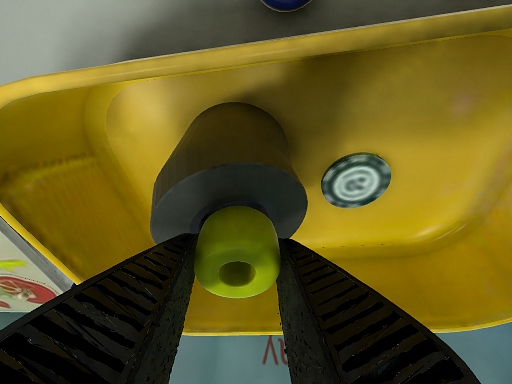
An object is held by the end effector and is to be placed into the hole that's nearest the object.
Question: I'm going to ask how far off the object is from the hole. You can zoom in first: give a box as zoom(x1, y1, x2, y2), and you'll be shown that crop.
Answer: zoom(160, 130, 320, 290)
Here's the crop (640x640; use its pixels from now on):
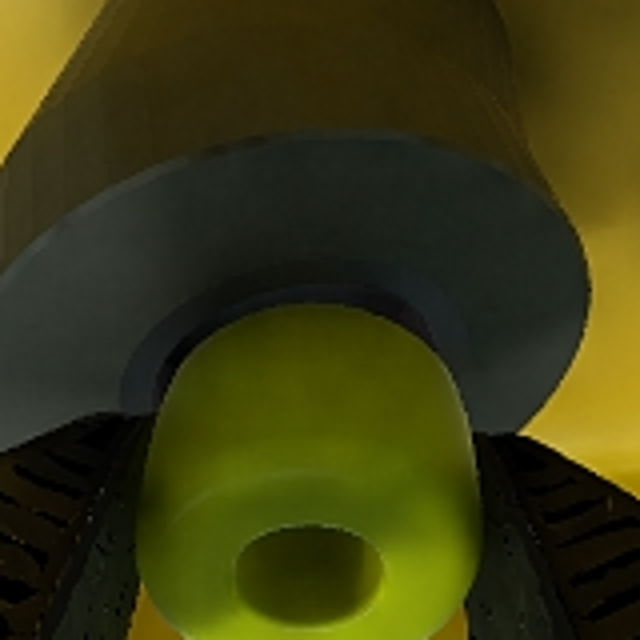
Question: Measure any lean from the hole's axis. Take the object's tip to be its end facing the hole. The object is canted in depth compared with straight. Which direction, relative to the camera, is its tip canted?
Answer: Away from the camera
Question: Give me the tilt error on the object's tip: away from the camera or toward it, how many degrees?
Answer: Away from the camera, 13°
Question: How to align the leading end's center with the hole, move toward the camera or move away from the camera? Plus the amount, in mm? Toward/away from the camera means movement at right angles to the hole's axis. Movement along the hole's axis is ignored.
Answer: 7 mm away
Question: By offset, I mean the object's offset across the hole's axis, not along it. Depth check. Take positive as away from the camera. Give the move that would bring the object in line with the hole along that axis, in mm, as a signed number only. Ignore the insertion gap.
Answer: +7
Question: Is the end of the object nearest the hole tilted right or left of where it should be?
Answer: right
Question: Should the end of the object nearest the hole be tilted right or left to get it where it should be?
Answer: left
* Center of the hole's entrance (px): (300, 385)
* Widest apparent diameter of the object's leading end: 283 px
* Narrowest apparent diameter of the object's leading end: 212 px
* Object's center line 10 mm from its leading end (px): (312, 489)
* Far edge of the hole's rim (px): (319, 462)
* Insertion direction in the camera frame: [-0.25, -0.68, 0.69]
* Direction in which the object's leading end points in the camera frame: [-0.04, -0.54, 0.84]
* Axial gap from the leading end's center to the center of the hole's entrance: 8 mm
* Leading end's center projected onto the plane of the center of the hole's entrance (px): (298, 344)
